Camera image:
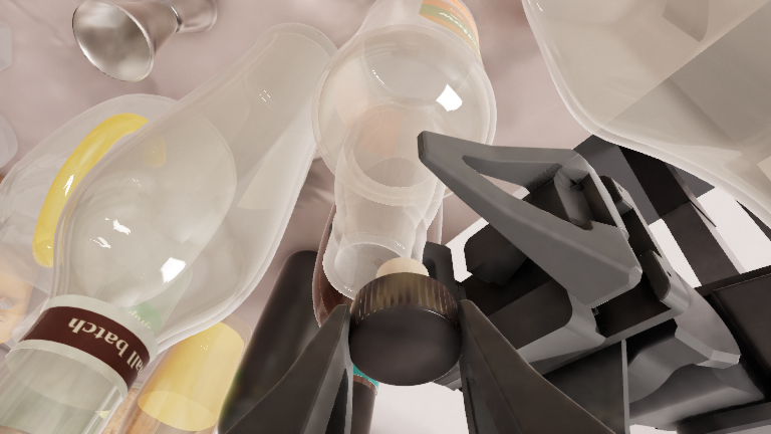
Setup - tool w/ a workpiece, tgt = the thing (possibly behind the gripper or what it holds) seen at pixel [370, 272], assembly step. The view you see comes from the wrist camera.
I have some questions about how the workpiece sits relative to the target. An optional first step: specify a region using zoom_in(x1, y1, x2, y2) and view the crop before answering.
zoom_in(330, 160, 570, 400)
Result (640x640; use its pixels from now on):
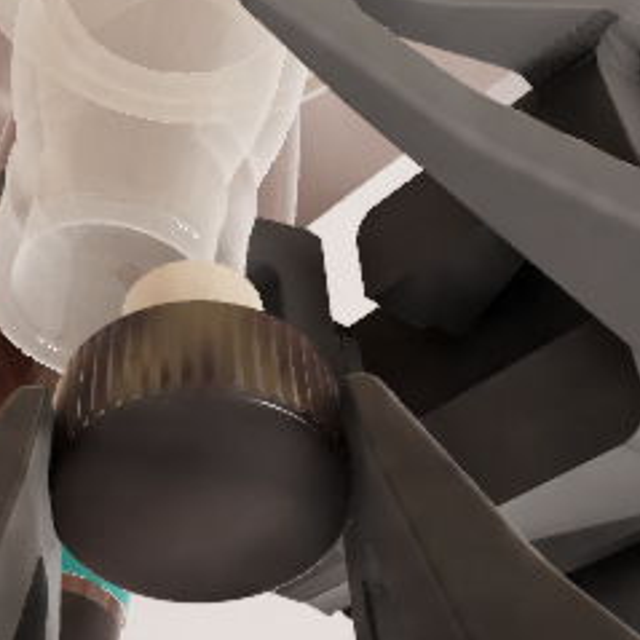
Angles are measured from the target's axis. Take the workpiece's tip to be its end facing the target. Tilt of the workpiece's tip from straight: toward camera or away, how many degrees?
Away, 8.1°
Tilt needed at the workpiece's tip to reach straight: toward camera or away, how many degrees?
Toward, 8.1°
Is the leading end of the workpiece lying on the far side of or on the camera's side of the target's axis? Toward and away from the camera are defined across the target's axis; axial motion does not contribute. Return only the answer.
camera's side
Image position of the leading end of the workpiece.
(192, 311)
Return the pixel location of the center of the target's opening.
(107, 300)
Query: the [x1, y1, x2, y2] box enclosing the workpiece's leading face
[121, 254, 262, 364]
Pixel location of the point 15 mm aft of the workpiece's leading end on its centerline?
(196, 409)
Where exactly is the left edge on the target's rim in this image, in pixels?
(8, 283)
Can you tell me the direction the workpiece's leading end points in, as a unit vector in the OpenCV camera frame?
[0.01, -0.52, 0.85]
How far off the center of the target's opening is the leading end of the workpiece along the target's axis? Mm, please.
3 mm
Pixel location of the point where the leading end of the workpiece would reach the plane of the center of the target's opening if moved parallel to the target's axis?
(194, 293)
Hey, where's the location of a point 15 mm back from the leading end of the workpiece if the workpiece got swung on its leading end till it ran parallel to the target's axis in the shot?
(177, 421)
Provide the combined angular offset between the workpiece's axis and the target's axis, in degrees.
10.0
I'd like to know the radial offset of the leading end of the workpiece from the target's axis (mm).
10
